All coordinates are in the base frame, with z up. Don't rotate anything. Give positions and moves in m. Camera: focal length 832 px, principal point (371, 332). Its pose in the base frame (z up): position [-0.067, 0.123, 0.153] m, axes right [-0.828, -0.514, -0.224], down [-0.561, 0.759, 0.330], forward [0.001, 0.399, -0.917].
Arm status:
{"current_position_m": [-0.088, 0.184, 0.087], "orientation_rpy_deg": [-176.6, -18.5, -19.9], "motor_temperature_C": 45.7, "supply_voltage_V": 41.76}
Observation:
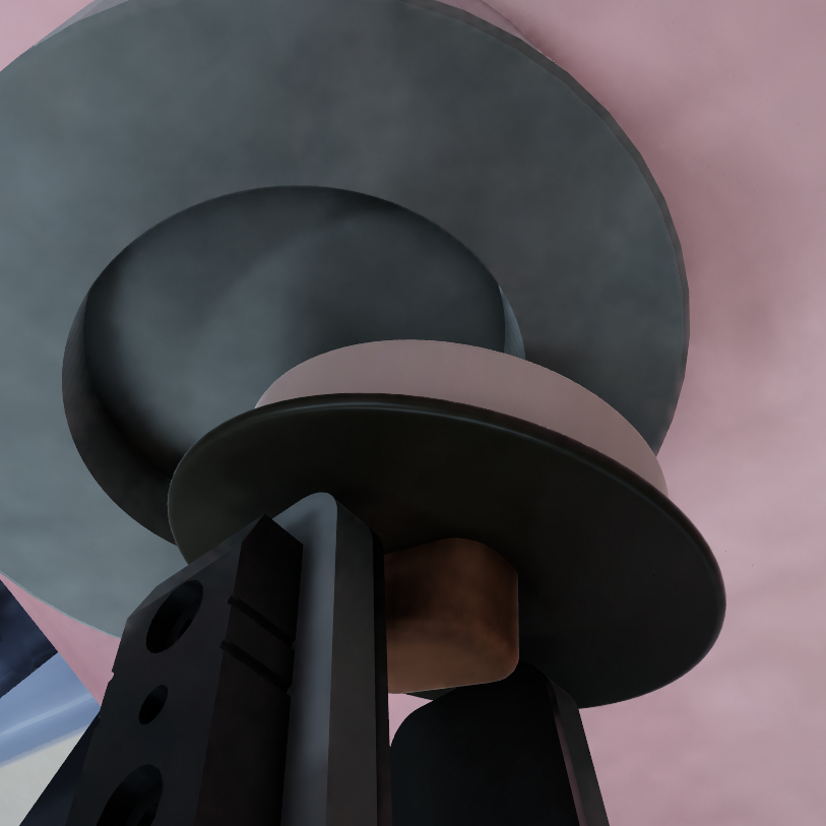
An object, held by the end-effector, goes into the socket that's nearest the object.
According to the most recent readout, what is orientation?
[-176.6, -18.5, -19.9]
